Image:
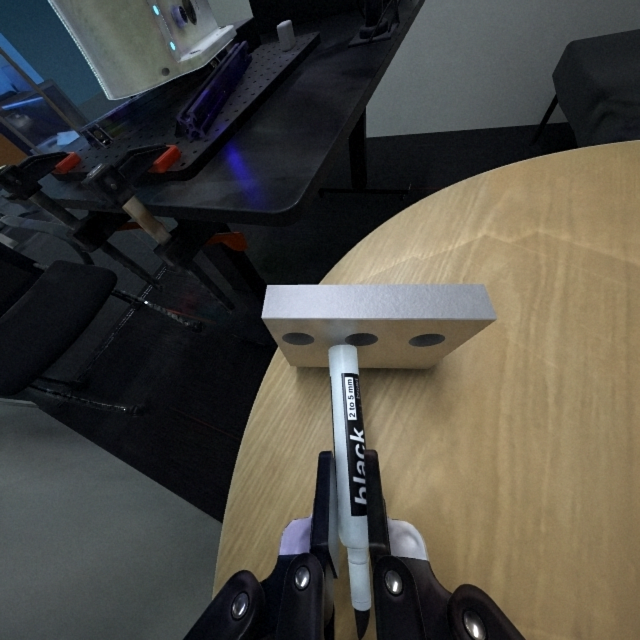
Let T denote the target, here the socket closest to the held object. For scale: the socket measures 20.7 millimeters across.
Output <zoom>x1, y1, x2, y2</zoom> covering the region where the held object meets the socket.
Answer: <zoom>260, 300, 440, 480</zoom>
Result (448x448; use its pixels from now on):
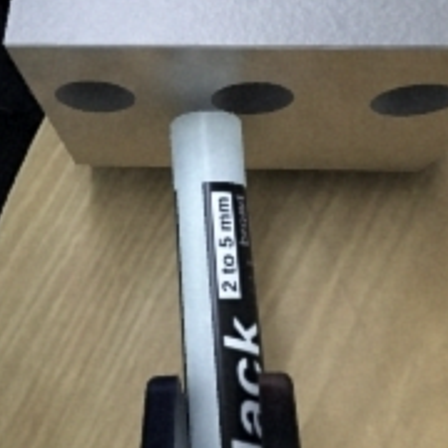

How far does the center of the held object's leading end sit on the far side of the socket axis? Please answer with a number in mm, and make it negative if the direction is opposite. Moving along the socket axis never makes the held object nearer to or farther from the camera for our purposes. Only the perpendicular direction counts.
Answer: 6.5

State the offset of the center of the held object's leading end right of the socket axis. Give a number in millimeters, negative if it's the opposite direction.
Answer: -12.1
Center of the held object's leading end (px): (205, 123)
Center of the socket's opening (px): (251, 99)
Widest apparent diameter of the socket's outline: 83 px
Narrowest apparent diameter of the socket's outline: 32 px
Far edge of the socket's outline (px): (250, 114)
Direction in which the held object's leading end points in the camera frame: [-0.02, -0.87, 0.48]
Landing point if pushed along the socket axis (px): (204, 110)
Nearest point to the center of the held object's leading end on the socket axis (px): (252, 113)
